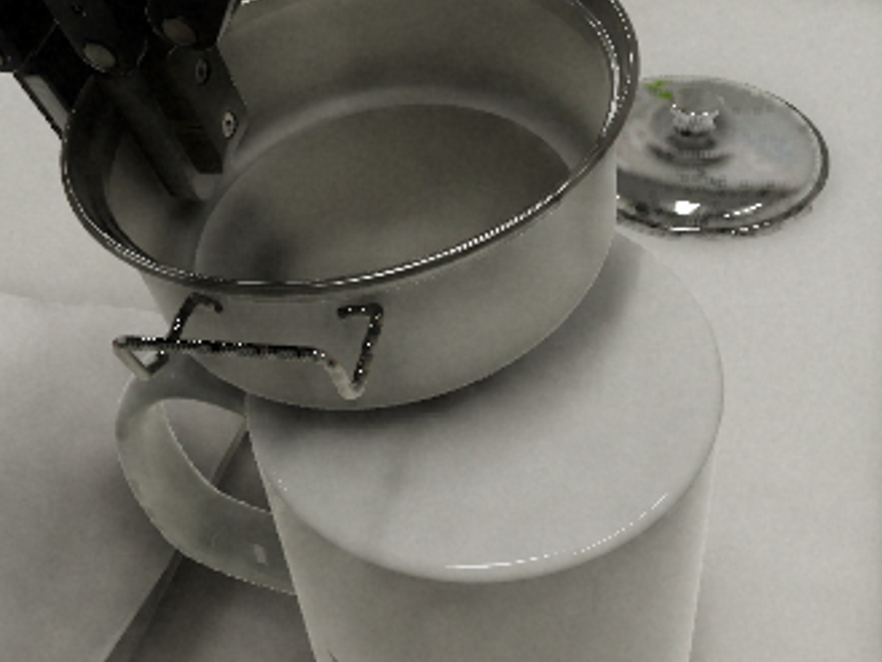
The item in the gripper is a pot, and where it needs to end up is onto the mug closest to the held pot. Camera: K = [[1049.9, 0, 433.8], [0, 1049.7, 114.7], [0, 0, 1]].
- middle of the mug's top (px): x=479, y=352
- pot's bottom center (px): x=387, y=229
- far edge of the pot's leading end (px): x=376, y=100
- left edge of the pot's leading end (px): x=175, y=267
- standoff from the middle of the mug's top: 3.6 mm
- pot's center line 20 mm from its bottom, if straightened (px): x=375, y=148
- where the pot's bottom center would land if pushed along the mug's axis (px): x=389, y=242

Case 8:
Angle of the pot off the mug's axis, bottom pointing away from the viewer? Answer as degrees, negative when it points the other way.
2

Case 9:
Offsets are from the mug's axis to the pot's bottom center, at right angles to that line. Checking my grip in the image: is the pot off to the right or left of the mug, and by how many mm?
Left, 14.2 mm

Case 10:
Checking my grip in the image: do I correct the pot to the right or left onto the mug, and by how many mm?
Right, 14.2 mm

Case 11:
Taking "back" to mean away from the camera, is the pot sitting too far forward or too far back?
too far back

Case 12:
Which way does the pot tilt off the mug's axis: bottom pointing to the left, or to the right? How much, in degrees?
5 deg right

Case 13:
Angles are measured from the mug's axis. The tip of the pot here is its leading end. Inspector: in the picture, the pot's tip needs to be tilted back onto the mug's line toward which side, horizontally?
Left
